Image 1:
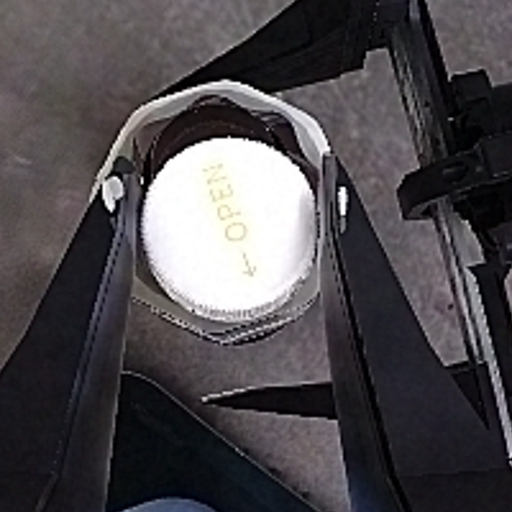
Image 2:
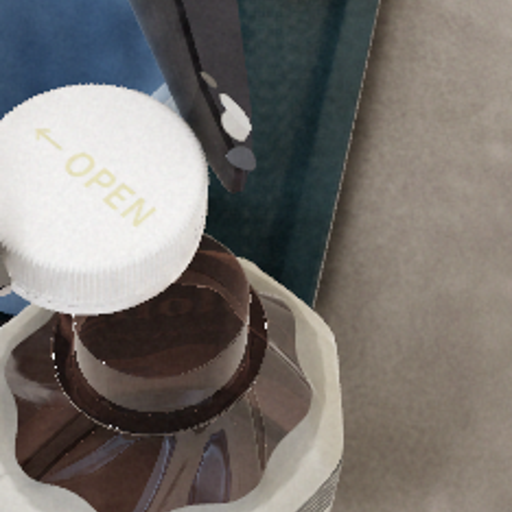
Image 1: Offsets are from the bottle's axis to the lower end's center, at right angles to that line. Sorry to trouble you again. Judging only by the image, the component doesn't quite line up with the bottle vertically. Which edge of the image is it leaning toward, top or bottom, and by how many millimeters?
Bottom, 14.7 mm
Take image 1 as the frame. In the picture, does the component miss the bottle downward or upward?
It misses downward in the picture.
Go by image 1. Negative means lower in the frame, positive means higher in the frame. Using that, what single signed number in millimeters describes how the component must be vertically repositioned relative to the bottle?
+14.7 mm
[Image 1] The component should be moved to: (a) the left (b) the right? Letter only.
a
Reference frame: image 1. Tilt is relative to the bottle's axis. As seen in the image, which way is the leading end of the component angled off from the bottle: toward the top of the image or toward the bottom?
bottom
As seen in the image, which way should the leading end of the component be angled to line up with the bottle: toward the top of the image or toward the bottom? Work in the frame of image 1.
top
